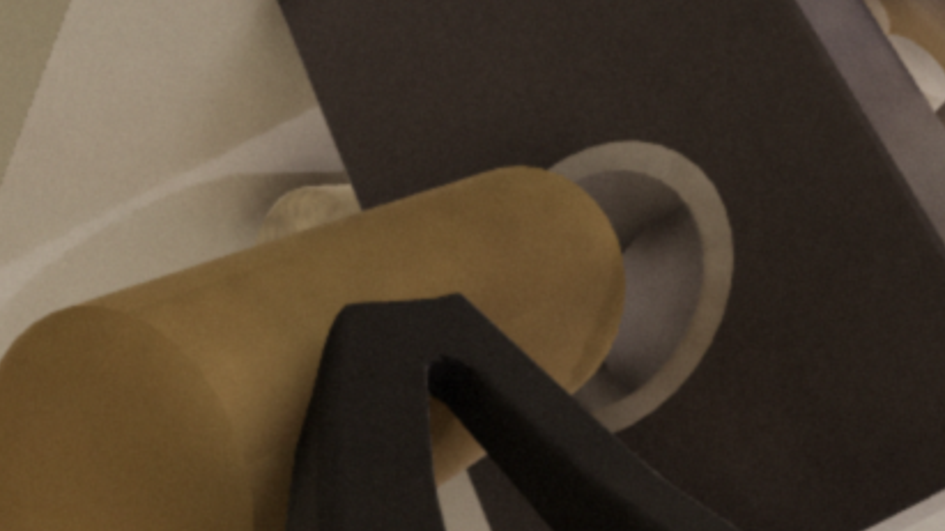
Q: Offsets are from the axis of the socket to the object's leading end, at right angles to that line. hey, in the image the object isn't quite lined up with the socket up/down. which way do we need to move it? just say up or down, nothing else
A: up
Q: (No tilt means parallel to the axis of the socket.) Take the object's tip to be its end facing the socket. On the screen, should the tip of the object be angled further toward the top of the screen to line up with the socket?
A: No
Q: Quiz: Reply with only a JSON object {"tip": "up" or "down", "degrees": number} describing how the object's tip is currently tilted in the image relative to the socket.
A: {"tip": "up", "degrees": 18}
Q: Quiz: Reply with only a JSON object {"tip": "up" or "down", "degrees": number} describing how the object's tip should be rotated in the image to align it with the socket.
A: {"tip": "down", "degrees": 18}
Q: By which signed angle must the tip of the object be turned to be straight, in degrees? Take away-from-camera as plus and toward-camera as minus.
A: -5°
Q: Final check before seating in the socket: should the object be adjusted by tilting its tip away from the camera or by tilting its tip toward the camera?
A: It should be adjusted by tilting its tip 5° toward the camera.
